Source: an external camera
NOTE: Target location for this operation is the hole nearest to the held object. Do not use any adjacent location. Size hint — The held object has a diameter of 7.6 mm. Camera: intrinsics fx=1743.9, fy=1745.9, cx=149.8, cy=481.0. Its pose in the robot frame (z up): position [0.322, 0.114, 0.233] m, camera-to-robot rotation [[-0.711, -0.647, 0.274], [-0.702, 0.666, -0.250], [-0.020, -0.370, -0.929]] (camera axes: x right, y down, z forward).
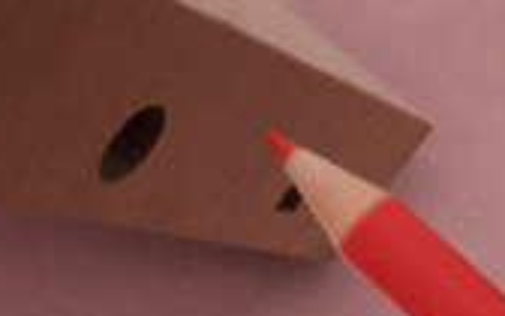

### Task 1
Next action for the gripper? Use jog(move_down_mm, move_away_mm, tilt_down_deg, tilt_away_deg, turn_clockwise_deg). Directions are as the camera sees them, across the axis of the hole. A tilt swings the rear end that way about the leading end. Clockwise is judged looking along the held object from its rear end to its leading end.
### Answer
jog(8.9, -1.0, -3, -3, 0)
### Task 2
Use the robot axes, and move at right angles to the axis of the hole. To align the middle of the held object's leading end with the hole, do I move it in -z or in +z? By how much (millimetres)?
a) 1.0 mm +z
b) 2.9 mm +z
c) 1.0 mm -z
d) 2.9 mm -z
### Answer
d
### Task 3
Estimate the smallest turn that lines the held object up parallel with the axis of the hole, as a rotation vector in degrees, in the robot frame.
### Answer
[0, 4, 2]
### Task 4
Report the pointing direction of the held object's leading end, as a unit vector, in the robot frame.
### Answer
[1.00, -0.03, 0.07]
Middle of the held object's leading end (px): (267, 133)
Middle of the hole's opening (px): (132, 144)
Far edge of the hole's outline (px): (147, 155)
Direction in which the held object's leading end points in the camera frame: [-0.69, -0.69, 0.22]
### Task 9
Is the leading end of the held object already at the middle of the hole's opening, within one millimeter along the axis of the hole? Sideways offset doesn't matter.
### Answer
No
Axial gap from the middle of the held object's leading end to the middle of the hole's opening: 9.7 mm
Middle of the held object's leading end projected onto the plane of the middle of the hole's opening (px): (193, 73)
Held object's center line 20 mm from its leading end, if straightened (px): (426, 263)
